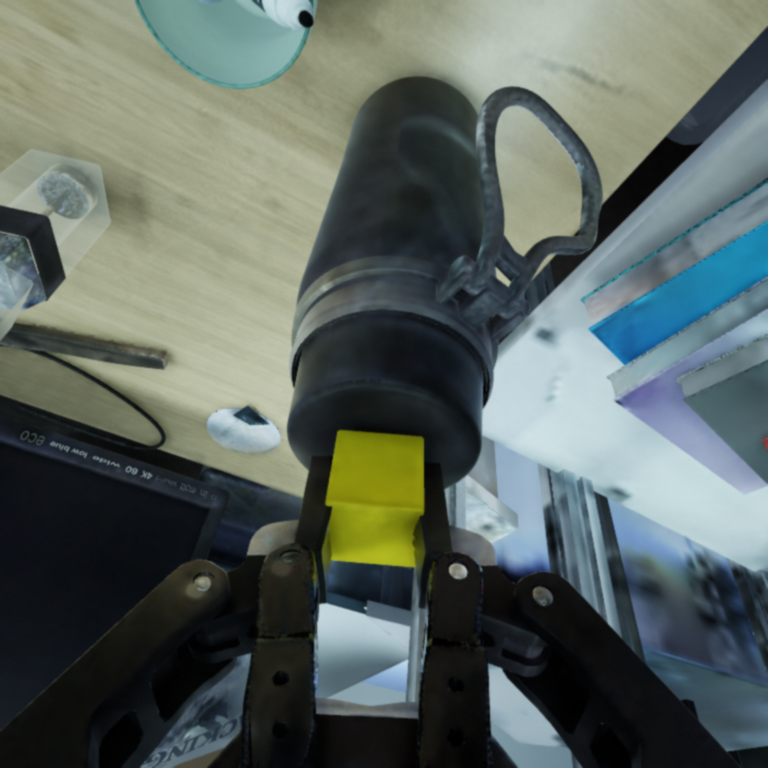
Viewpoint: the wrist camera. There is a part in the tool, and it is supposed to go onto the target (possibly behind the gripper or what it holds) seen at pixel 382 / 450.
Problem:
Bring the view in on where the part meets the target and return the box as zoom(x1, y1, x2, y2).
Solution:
zoom(220, 270, 590, 640)
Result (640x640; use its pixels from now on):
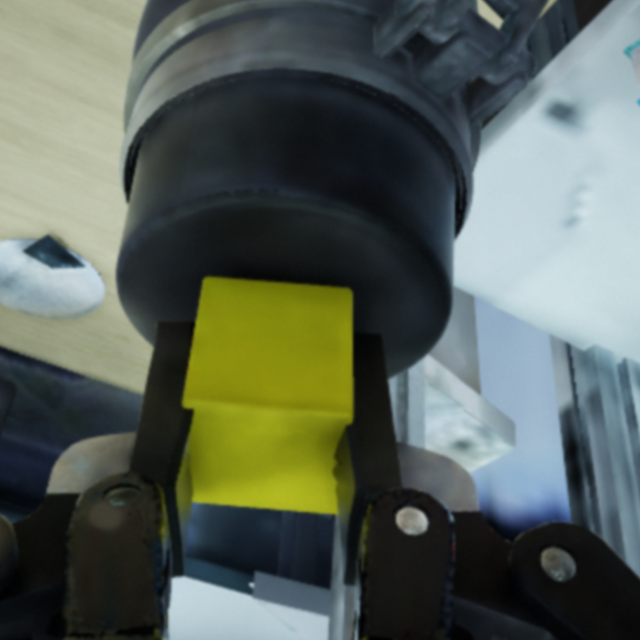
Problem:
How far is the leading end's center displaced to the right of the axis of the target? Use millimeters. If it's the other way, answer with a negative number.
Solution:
-0.5
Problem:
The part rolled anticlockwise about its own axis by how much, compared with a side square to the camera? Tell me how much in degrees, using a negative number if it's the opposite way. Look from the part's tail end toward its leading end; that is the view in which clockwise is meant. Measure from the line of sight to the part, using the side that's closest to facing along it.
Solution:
3
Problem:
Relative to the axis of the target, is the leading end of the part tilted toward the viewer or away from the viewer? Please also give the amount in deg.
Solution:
Away, 8°
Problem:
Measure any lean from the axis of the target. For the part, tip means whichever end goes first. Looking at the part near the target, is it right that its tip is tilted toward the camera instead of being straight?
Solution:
No
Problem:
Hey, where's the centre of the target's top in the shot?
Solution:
(281, 312)
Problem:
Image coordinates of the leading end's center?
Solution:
(276, 332)
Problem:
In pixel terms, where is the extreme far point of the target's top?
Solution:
(272, 399)
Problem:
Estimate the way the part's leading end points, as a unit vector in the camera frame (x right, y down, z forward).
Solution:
[0.07, -0.62, 0.78]
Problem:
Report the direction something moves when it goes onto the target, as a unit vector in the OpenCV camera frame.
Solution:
[0.08, -0.72, 0.69]
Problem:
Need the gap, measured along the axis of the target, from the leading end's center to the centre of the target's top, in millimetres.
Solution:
4.9 mm
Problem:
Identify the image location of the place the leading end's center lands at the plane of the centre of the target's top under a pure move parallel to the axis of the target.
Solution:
(279, 310)
